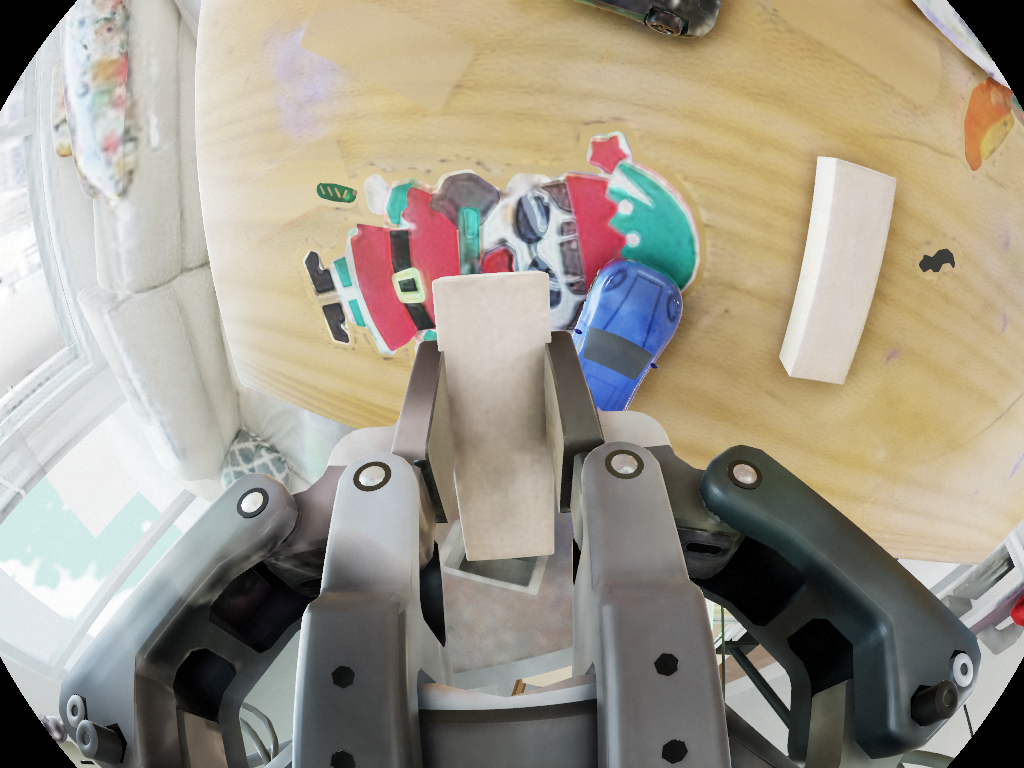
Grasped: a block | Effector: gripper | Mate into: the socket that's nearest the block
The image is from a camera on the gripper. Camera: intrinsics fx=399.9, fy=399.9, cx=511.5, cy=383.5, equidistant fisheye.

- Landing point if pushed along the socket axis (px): (510, 558)
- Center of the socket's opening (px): (493, 555)
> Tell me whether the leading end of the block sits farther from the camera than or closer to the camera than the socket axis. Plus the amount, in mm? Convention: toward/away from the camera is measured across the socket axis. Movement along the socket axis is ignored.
Closer, 1.9 mm
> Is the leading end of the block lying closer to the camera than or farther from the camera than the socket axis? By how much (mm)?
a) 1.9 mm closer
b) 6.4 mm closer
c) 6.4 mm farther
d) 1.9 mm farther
a
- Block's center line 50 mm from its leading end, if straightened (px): (497, 407)
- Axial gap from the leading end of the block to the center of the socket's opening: 8.6 mm
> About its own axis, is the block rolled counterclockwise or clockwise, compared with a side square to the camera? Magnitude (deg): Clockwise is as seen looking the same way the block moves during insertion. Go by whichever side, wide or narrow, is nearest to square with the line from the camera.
0 degrees
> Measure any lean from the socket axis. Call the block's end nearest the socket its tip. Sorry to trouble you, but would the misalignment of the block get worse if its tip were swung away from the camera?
No
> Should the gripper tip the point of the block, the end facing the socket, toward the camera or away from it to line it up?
Away from it
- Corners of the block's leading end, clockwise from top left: (468, 530), (547, 524), (554, 555), (466, 561)
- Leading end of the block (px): (509, 542)
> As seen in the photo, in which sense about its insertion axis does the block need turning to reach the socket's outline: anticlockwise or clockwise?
clockwise
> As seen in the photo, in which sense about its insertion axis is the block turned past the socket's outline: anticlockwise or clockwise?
anticlockwise
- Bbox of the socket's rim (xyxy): [443, 525, 541, 587]
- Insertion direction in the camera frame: [0.04, 0.84, 0.55]
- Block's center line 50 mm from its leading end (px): (497, 381)
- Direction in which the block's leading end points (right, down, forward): [0.05, 0.95, 0.32]
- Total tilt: 15 degrees
